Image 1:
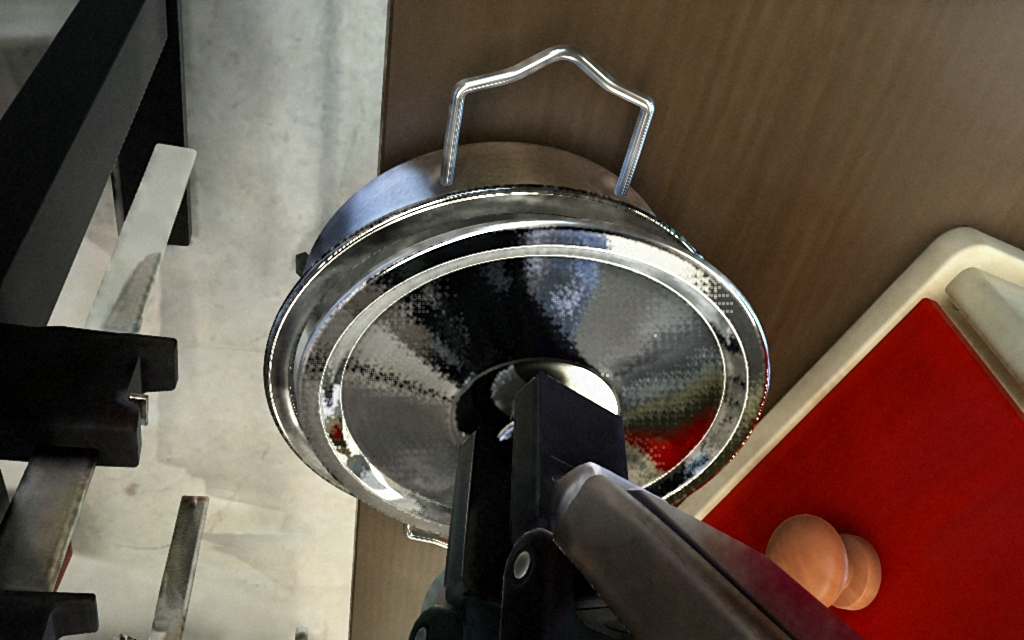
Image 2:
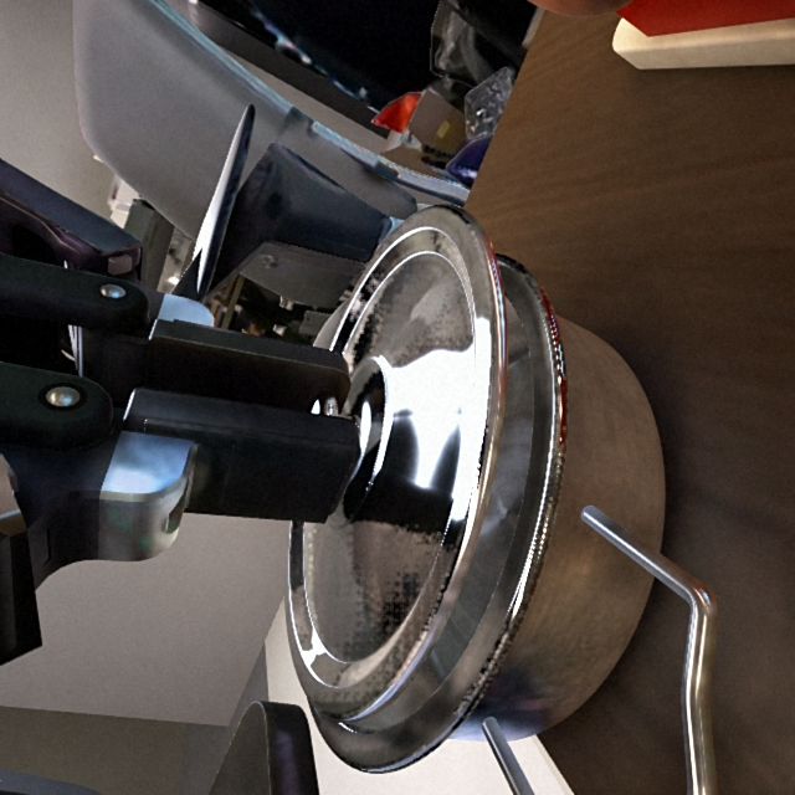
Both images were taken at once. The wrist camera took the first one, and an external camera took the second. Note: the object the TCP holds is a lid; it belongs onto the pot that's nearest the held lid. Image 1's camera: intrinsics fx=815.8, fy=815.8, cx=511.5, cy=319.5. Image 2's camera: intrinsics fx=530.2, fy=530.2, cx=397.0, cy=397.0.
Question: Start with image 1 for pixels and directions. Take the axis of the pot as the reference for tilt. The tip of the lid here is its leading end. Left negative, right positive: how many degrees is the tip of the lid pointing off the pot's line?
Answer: 5°

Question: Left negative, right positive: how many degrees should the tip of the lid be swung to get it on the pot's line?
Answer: -5°

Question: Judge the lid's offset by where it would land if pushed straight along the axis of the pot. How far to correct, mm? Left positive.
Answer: 5.6 mm

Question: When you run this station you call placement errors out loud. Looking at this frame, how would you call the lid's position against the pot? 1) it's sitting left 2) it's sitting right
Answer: 2

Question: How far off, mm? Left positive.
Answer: -5.6 mm
